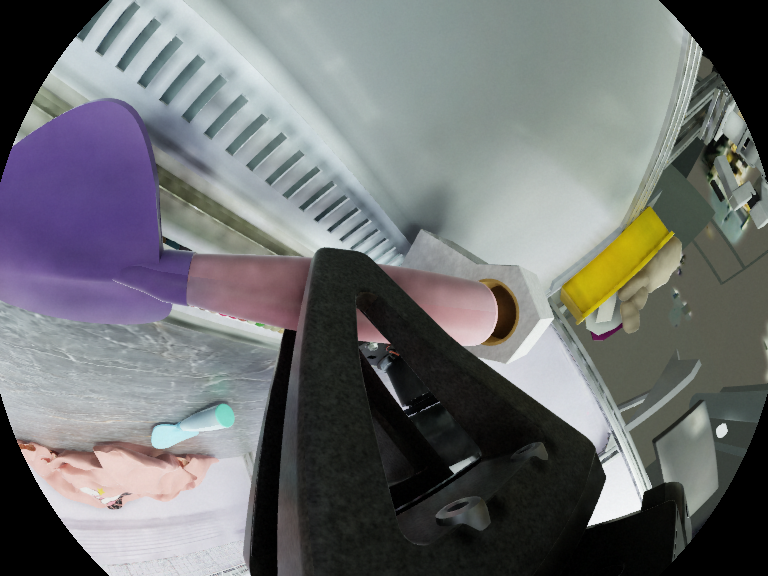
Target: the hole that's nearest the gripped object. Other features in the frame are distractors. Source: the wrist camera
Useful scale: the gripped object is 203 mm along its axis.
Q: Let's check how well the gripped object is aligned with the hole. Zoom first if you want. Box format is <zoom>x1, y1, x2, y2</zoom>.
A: <zoom>210, 166, 620, 576</zoom>
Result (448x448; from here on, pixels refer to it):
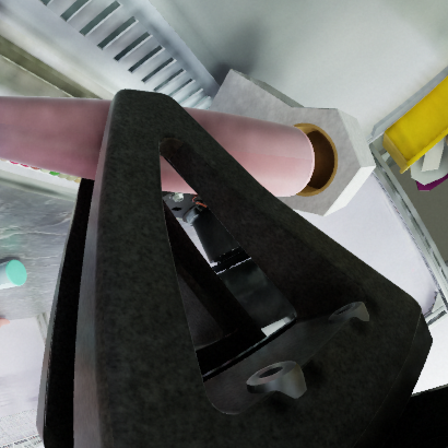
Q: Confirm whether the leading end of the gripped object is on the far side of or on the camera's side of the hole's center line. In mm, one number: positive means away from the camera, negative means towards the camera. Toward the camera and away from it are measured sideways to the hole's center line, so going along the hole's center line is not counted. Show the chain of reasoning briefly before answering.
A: Leading end at (288, 159), hole at (304, 159)
Gap along the axis ≈ 16.1 mm
Pushed straight in, it lands at (303, 159)
Its miss has a component of 0.2 px away from the camera
Scale that way ≈ 2.05 px/mm
Offset = 0.2 / 2.05 = 0.1 mm
=> +0.1
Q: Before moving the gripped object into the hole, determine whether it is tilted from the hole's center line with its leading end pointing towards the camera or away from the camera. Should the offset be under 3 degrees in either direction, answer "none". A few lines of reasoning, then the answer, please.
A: If it were straight, the gripped object would be seen about 26° from end-on
It's seen about 37° from end-on
Its tail end leans 37 - 26 = 11° away from the camera, so its leading end points towards the camera
=> towards
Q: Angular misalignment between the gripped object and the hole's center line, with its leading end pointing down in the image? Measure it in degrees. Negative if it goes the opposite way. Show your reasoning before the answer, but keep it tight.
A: Leading end at (288, 159)
50 mm back along its center line: (179, 155)
If it were straight, that would be at (201, 158)
The difference has a component of 1.9 px up in the image
At about 3.66 px/mm, that's 1.9 / 3.66 = 0.5 mm
Its tail end leans asin(0.5 / 50) = 1° that way, so its leading end points down in the image
=> +1
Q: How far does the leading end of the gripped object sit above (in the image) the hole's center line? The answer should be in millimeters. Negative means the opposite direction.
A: 0.0
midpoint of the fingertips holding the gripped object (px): (124, 139)
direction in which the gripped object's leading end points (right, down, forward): [0.83, 0.08, 0.56]
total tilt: 11 degrees
